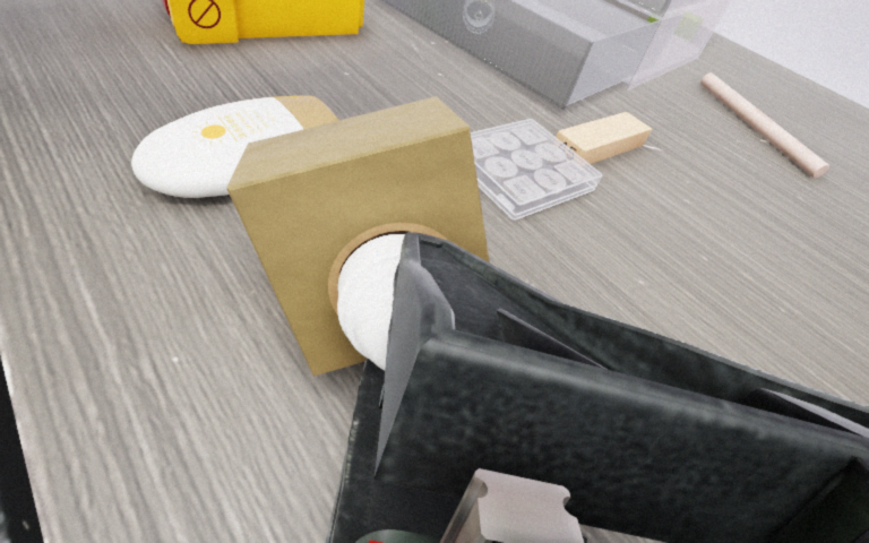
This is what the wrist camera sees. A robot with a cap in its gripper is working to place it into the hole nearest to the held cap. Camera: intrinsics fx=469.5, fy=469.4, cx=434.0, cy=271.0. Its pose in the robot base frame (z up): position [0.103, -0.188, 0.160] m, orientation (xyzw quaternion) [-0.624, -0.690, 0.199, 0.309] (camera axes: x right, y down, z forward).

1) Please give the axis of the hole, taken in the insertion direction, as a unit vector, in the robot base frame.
[-0.93, -0.18, -0.32]
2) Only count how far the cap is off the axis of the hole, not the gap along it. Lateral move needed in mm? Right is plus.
0.7 mm
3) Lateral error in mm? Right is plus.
-0.7 mm
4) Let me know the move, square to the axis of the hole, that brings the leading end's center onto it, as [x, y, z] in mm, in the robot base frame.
[0.5, 1.6, -2.2]
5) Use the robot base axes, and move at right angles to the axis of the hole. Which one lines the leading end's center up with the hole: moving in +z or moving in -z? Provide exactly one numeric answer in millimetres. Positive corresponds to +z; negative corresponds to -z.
-2.2
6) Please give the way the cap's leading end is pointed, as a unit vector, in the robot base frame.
[-0.92, -0.20, -0.33]
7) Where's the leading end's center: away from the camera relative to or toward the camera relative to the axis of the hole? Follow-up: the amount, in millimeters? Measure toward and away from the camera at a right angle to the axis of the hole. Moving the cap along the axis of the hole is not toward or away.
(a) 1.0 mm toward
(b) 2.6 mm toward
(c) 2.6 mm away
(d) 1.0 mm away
b
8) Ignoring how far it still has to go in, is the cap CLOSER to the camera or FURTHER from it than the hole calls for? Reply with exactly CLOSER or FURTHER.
CLOSER
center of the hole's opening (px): [397, 285]
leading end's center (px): [395, 284]
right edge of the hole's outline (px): [455, 270]
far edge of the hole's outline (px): [409, 330]
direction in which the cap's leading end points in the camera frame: [-0.22, -0.49, 0.84]
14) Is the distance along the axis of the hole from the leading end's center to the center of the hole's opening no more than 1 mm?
no
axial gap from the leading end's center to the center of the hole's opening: 3.6 mm
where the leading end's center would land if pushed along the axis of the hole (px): [393, 278]
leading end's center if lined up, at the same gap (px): [399, 291]
